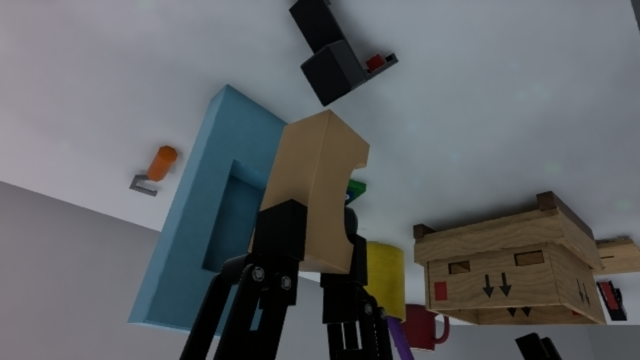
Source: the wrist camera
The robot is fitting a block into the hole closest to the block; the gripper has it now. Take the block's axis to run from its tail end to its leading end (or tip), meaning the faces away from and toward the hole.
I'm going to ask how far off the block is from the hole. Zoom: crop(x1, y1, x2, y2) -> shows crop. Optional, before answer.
crop(120, 90, 370, 340)
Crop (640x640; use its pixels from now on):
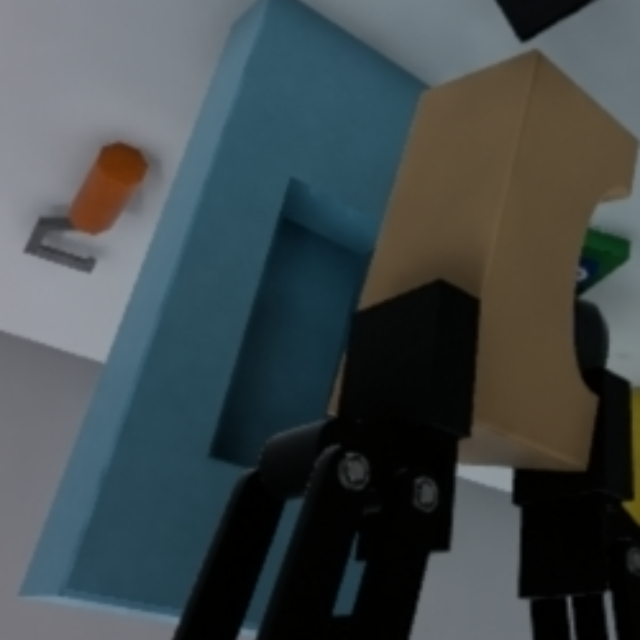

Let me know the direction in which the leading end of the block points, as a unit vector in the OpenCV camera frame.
[-0.73, 0.15, 0.67]

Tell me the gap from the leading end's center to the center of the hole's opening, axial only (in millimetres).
37.6 mm

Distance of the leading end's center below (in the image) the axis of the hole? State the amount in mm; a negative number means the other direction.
-1.3

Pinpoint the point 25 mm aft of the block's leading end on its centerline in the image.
(545, 257)

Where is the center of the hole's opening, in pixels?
(318, 331)

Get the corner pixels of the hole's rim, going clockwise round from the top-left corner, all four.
(290, 175), (403, 234), (348, 498), (207, 457)

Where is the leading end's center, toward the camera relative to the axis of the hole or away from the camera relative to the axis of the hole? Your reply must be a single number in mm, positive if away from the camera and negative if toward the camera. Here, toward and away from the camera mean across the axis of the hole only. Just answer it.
2.0

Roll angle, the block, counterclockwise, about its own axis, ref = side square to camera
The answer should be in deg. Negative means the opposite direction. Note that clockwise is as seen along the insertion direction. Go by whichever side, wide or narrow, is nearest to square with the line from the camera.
-31

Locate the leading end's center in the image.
(438, 274)

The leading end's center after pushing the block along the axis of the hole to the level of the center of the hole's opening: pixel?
(323, 321)

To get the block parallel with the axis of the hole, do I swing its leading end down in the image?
Yes

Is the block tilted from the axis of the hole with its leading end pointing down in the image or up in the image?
Up

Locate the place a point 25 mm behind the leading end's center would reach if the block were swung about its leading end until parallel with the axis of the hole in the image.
(537, 233)
